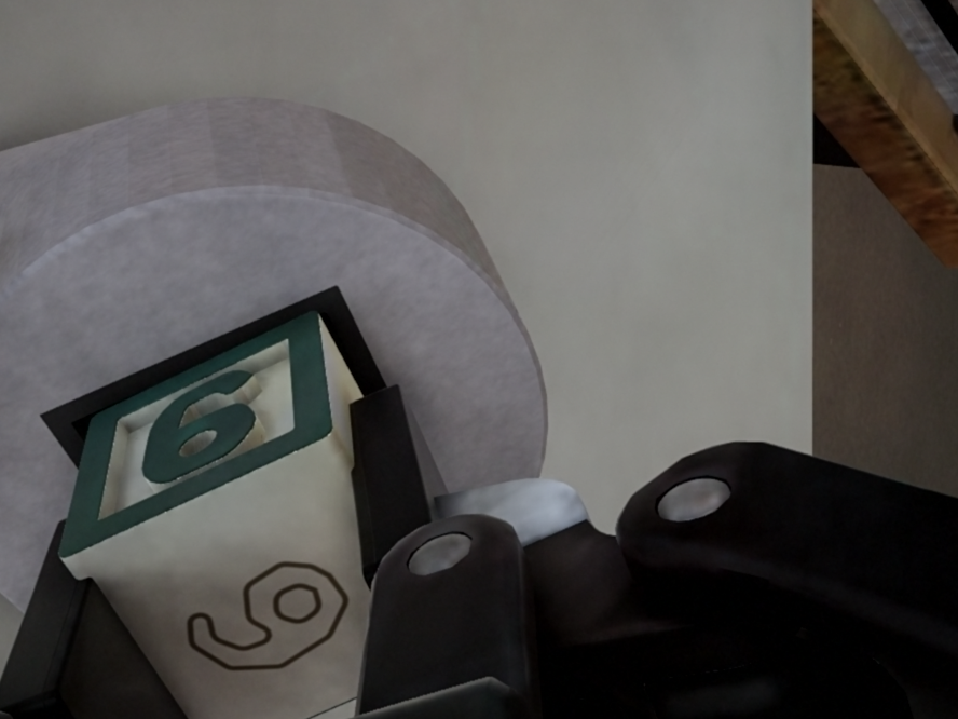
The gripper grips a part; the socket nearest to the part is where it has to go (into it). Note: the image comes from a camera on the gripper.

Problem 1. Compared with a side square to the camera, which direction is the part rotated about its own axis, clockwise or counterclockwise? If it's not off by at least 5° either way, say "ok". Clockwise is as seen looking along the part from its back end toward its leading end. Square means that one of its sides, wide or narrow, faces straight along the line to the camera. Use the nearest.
Counterclockwise
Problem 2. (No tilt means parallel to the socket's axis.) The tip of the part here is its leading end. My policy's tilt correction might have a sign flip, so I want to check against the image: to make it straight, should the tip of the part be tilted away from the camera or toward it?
The tip should be tilted toward the camera.
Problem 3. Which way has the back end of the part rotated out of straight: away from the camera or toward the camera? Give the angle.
Toward the camera, 7°
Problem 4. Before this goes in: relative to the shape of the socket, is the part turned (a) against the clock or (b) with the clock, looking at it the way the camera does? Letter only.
a
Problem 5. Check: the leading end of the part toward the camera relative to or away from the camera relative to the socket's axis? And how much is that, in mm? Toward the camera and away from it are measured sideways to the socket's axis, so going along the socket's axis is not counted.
Toward, 4 mm
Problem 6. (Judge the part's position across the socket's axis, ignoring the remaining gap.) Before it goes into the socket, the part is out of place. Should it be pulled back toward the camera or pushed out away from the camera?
Pushed out
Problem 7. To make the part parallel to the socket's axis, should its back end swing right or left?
Right
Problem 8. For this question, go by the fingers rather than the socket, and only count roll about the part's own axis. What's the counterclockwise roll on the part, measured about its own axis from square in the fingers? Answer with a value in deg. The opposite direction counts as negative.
2
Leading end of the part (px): (262, 462)
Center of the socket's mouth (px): (257, 469)
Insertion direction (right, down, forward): [-0.18, -0.58, 0.79]
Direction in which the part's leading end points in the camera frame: [-0.12, -0.49, 0.86]
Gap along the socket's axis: 4 mm
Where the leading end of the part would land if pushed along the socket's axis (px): (260, 443)
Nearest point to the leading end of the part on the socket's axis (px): (259, 488)
